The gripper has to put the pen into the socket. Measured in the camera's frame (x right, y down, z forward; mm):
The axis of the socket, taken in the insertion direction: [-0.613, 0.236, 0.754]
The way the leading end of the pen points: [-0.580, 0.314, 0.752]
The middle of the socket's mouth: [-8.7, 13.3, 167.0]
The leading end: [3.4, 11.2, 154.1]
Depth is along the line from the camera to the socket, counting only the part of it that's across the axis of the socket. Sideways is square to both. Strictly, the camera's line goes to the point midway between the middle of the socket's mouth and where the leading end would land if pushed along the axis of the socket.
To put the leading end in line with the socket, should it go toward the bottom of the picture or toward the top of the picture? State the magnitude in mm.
Up, 2 mm
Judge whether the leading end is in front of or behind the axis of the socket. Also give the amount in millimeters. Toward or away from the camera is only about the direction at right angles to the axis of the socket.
Behind, 1 mm
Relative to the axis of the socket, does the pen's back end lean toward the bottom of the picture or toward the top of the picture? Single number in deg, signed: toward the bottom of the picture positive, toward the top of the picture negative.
-4.8
